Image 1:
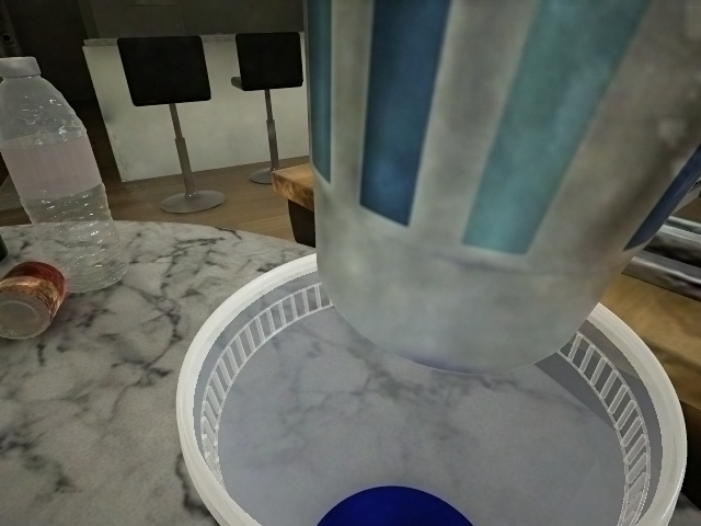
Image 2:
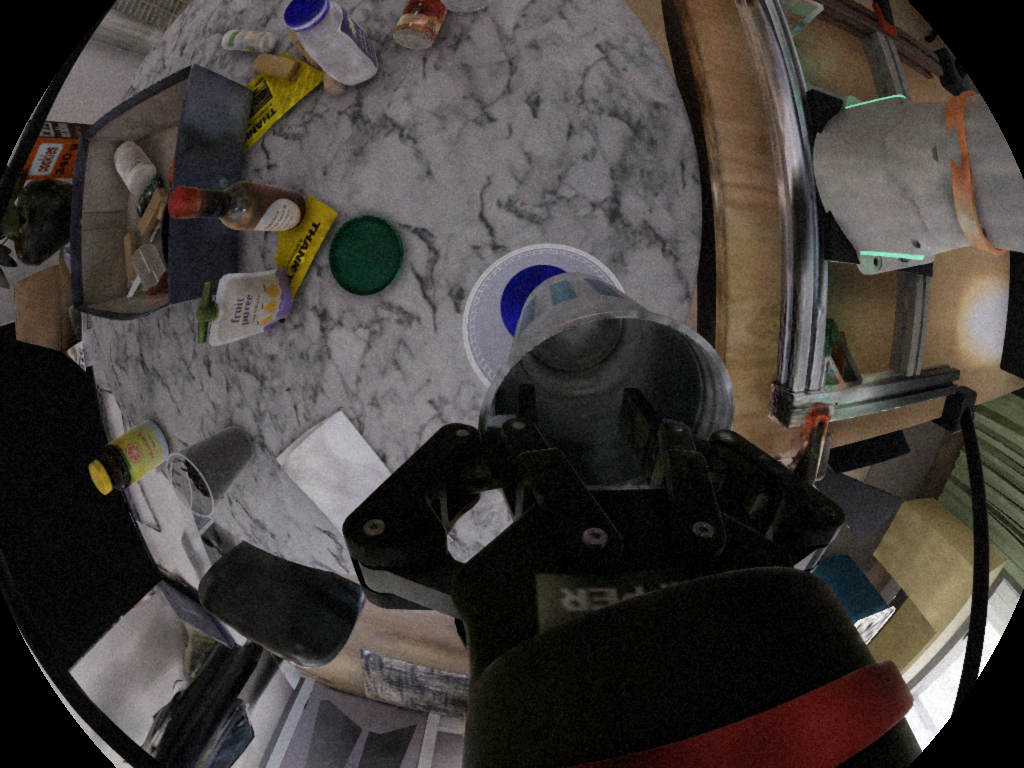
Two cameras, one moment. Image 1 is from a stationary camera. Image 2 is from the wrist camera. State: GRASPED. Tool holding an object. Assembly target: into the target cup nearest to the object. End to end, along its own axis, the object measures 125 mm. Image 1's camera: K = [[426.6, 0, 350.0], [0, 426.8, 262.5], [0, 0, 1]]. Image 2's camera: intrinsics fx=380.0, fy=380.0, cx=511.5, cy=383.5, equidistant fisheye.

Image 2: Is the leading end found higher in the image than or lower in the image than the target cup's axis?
Higher
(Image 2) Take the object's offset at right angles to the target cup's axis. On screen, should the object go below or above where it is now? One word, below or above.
below
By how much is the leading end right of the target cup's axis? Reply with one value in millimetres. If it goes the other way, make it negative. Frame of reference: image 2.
+15.1
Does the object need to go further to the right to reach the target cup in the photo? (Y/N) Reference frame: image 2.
N
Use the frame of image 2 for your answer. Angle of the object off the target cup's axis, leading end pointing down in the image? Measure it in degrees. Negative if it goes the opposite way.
-11
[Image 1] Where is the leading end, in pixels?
(439,281)
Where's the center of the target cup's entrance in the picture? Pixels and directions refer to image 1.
(413,340)
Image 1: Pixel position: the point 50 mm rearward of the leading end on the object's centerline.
(494,95)
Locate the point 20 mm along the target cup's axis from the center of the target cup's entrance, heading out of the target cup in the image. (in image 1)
(417,273)
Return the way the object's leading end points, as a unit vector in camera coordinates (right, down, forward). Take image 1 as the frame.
[-0.10, 0.79, 0.60]
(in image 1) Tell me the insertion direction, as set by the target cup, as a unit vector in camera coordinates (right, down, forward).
[0.03, 0.87, 0.48]
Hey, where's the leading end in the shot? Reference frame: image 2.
(572,322)
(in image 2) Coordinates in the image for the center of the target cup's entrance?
(548,330)
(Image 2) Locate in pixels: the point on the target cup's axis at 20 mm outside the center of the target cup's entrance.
(550,336)
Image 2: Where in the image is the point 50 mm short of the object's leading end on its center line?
(584,355)
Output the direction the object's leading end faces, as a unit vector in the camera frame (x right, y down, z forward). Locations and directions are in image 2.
[0.02, -0.49, 0.87]
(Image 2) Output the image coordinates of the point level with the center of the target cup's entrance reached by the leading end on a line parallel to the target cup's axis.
(571,320)
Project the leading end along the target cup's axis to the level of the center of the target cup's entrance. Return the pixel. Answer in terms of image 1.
(436,307)
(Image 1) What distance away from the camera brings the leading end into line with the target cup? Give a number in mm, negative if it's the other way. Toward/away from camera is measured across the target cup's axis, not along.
-15.9
